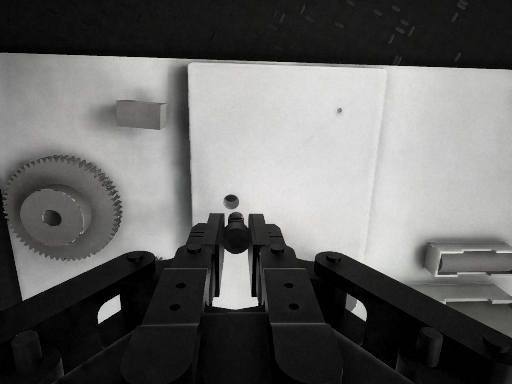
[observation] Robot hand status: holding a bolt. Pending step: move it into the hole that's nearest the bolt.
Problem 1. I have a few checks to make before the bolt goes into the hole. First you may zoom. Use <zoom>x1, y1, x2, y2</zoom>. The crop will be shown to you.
<zoom>170, 150, 270, 250</zoom>
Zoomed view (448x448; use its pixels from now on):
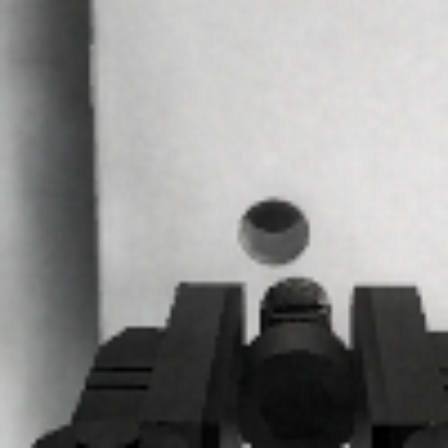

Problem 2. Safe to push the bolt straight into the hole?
No. Move the bolt 2.7 mm to the left and 3.2 mm toward the viewer. Then slide it straight in.

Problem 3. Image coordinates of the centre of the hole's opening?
(273, 233)

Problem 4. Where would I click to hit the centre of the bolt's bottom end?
(295, 308)

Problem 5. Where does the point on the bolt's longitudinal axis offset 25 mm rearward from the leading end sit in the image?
(297, 396)

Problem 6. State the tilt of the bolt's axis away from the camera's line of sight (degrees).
21°

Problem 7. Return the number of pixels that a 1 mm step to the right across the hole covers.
7.8

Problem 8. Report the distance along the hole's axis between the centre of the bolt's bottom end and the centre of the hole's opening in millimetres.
18.5 mm

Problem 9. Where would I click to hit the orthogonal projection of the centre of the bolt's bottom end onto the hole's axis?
(272, 283)

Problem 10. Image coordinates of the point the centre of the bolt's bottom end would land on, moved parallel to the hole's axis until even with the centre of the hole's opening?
(294, 256)
